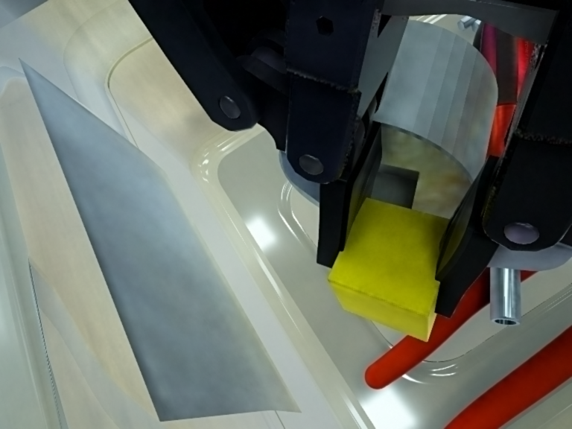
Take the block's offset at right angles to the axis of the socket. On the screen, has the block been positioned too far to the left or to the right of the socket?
It has been positioned too far to the right.
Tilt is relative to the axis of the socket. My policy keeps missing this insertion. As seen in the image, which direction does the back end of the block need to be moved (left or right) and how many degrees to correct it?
Right, 5 degrees
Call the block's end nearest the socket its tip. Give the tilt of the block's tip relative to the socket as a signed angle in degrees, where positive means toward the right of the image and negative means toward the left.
+5°
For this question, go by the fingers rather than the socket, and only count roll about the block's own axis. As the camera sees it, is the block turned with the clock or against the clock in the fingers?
against
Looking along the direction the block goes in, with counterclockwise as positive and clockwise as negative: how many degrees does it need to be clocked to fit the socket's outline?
-7°
